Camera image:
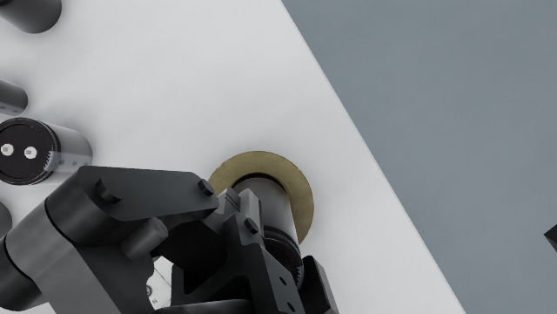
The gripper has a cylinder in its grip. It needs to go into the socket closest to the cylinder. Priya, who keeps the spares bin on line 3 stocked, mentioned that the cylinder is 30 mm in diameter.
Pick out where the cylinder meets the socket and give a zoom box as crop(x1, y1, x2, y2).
crop(180, 140, 320, 280)
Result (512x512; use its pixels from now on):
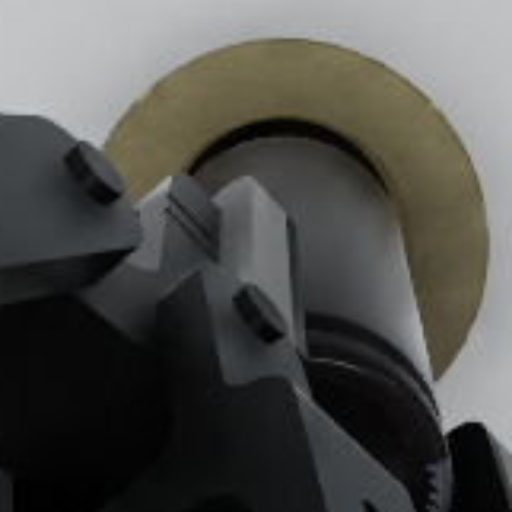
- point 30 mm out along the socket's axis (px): [285, 260]
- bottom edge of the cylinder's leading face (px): [281, 356]

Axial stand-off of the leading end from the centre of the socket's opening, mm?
Hard to tell when looking along the axis: probably 1 to 25 mm. A look from the side would help.

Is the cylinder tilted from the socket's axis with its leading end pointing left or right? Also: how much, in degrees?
Unclear from this view: probably between 20° left and 35° right. A closer look or another angle would help.
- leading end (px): [282, 246]
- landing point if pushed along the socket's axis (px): [282, 244]

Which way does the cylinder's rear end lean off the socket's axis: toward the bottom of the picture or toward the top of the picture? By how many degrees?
Hard to tell from this view: probably between 3° down and 58° down. A closer look or another angle would help.
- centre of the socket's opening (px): [284, 245]
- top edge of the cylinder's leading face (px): [283, 133]
